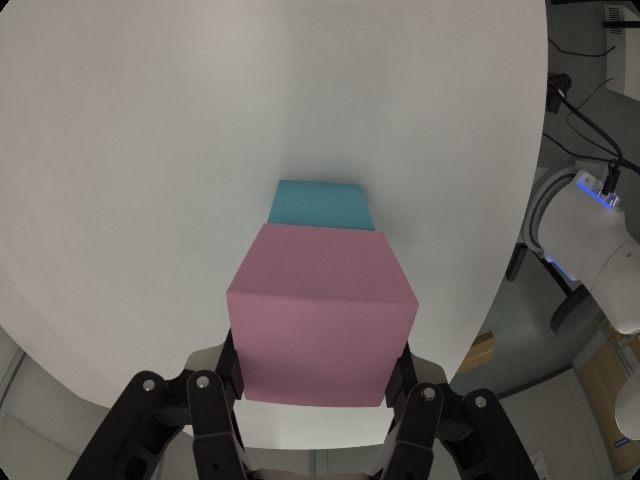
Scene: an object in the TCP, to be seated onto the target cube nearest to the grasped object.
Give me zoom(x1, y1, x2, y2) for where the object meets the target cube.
zoom(140, 130, 490, 480)
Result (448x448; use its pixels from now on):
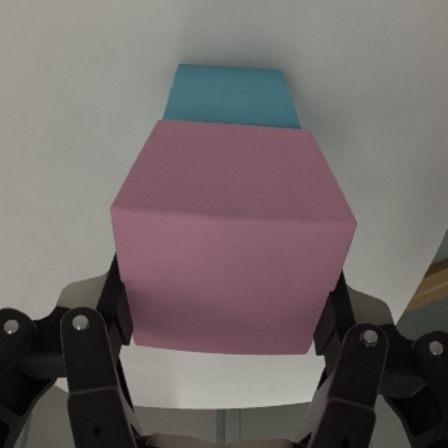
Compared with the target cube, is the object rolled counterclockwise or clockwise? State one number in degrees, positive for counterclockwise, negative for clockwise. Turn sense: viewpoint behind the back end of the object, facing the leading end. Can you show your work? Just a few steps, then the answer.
Across its leading end, its midline runs from (158, 184) to (299, 194)
Matched to the target cube, that would run from (158, 184) to (299, 194)
So it's rolled about 0°
Answer: 0
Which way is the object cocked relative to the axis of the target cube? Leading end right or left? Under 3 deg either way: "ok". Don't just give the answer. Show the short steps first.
Leading end at (229, 190)
50 mm back along its center line: (227, 276)
If it were straight, that would be at (231, 294)
The difference has a component of 3.3 px left
At about 3.18 px/mm, that's 3.3 / 3.18 = 1.0 mm
Its back end leans asin(1.0 / 50) = 1° that way, so its leading end points right
Answer: ok
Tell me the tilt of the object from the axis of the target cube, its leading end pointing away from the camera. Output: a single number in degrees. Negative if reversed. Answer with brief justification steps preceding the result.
If it were straight, the object would be seen about 44° from end-on
It's seen about 32° from end-on
Its back end leans 44 - 32 = 12° towards the camera, so its leading end points away from the camera
Answer: 12
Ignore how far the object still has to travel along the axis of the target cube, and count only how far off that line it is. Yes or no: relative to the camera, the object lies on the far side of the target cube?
No
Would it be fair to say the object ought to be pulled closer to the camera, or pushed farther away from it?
pushed
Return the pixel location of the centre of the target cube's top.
(227, 176)
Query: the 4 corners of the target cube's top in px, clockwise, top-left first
(160, 119), (302, 126), (279, 220), (166, 216)
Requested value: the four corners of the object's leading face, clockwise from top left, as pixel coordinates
(157, 117), (311, 129), (288, 246), (161, 238)
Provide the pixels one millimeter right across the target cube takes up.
2.1
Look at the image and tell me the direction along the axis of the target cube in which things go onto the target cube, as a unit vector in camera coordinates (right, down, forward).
[-0.01, -0.58, 0.81]
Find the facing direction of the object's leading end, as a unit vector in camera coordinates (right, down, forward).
[0.01, -0.41, 0.91]
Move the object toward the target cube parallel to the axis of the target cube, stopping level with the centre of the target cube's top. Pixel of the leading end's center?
(229, 166)
